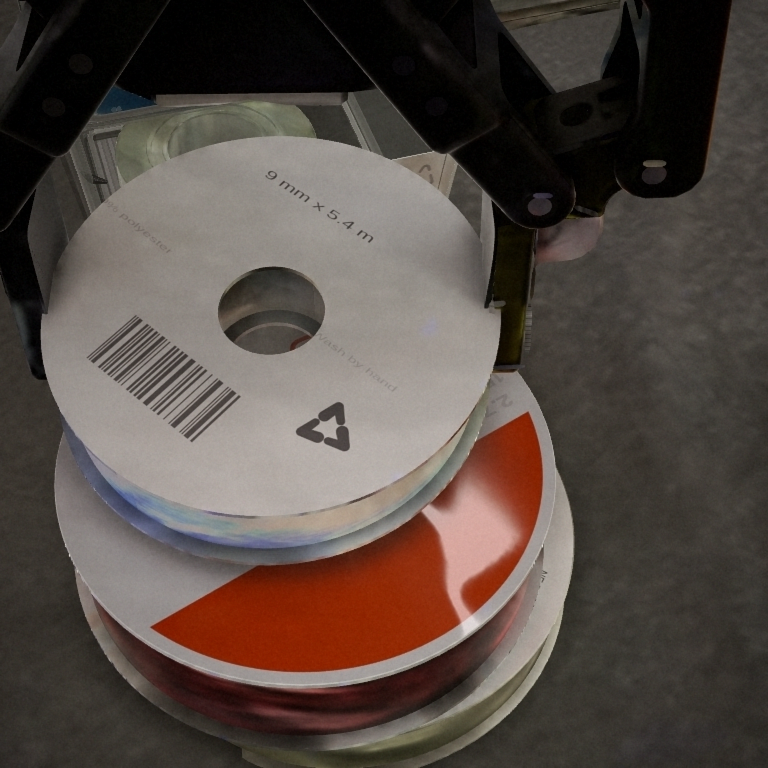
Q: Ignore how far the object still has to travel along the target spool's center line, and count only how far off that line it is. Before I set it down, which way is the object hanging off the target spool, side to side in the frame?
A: Left

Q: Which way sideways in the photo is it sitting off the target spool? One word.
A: left

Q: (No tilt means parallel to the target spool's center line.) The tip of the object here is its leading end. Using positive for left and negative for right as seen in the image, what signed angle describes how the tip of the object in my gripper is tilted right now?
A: -2.0°

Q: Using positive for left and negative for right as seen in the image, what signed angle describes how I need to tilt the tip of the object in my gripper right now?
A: 2.0°

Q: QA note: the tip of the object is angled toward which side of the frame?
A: Right

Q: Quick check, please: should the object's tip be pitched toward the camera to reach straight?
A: Yes

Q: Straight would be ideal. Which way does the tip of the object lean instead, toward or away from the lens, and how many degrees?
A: Away from the lens, 7.9°

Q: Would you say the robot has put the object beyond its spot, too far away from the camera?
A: Yes
